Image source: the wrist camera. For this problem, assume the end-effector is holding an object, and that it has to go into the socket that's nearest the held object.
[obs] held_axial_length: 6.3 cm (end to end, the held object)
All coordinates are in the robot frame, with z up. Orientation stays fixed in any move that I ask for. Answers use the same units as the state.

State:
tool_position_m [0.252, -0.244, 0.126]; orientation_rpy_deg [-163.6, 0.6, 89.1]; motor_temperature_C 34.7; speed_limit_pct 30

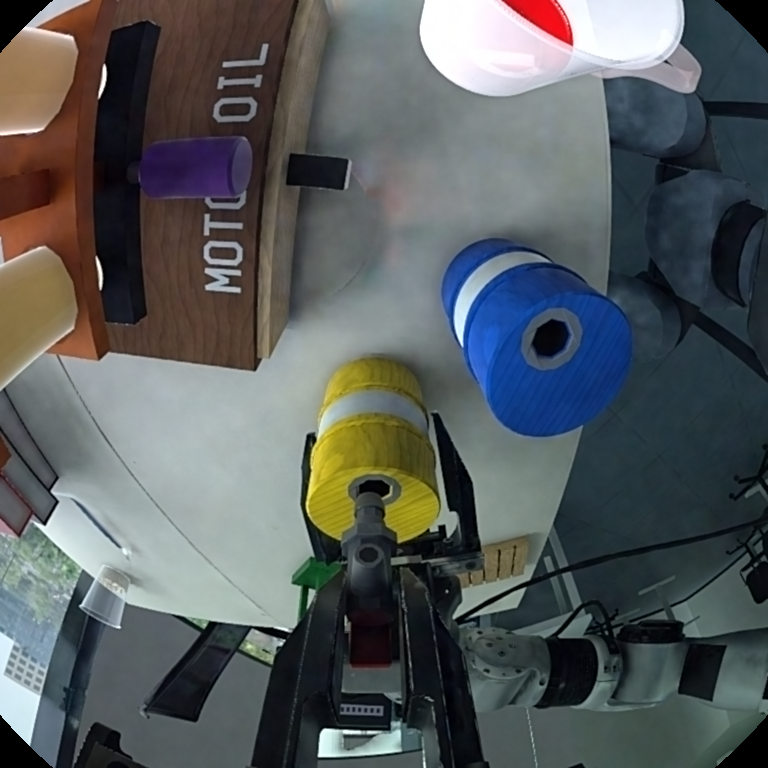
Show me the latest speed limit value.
30%
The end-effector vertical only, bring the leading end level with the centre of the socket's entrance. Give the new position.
[0.252, -0.244, 0.119]
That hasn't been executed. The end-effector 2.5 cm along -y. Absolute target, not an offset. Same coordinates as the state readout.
[0.252, -0.269, 0.126]
